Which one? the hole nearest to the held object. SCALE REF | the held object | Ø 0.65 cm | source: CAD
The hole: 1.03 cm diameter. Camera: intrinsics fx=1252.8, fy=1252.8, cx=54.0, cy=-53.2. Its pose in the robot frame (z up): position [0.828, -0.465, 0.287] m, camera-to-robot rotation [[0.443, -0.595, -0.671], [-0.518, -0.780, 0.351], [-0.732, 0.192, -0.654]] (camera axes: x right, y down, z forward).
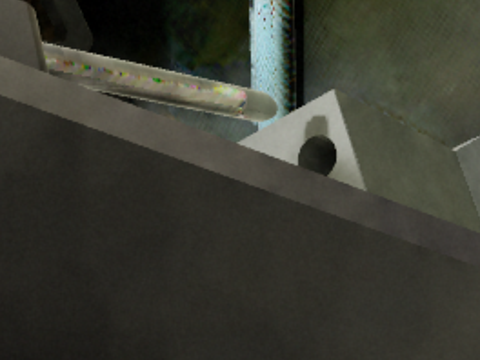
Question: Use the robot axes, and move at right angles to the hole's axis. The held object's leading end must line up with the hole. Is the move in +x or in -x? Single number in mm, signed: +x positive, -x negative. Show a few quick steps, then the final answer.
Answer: Move down in the image ≈ 5.3 mm, along [-0.69, -0.51, 0.52]
Move away from the camera ≈ -2.5 mm, along [-0.65, 0.75, -0.13]
x: 5.3 × -0.69 + -2.5 × -0.65 = -2.0 mm
Answer: -2.0
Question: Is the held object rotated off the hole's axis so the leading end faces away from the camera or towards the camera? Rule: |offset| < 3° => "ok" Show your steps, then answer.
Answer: Leading end at (268, 108)
50 mm back along its center line: (114, 76)
If it were straight, that would be at (114, 35)
The difference has a component of 14.4 px towards the camera
At about 3.56 px/mm, that's 14.4 / 3.56 = 4.0 mm
Its back end leans asin(4.0 / 50) = 5° that way, so its leading end points away from the camera
Answer: away
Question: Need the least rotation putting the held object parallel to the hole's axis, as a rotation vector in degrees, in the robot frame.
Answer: [-8, 4, 1]
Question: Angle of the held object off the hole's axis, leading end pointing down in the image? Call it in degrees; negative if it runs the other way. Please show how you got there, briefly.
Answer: Leading end at (268, 108)
50 mm back along its center line: (114, 76)
If it were straight, that would be at (114, 35)
The difference has a component of 36.8 px down in the image
At about 5.25 px/mm, that's 36.8 / 5.25 = 7.0 mm
Its back end leans asin(7.0 / 50) = 8° that way, so its leading end points up in the image
Answer: -8
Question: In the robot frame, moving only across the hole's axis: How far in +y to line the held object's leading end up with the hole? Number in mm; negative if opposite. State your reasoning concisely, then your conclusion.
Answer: Move down in the image ≈ 5.3 mm, along [-0.69, -0.51, 0.52]
Move away from the camera ≈ -2.5 mm, along [-0.65, 0.75, -0.13]
y: 5.3 × -0.51 + -2.5 × 0.75 = -4.6 mm
Answer: -4.6
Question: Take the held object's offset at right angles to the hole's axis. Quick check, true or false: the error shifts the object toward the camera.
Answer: False
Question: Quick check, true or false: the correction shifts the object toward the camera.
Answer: True
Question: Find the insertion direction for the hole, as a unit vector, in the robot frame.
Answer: [-0.32, -0.43, -0.85]
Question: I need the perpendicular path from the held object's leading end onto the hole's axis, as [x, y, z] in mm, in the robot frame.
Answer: [-2.1, -4.6, 3.1]
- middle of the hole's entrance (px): (316, 157)
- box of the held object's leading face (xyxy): [258, 95, 279, 121]
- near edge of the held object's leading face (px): (278, 113)
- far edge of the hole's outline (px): (299, 149)
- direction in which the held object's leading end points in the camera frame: [0.70, 0.21, 0.68]
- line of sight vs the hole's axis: 37°
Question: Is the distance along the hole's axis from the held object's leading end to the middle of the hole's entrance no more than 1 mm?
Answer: no
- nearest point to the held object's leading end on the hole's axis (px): (266, 135)
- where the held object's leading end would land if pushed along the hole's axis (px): (318, 132)
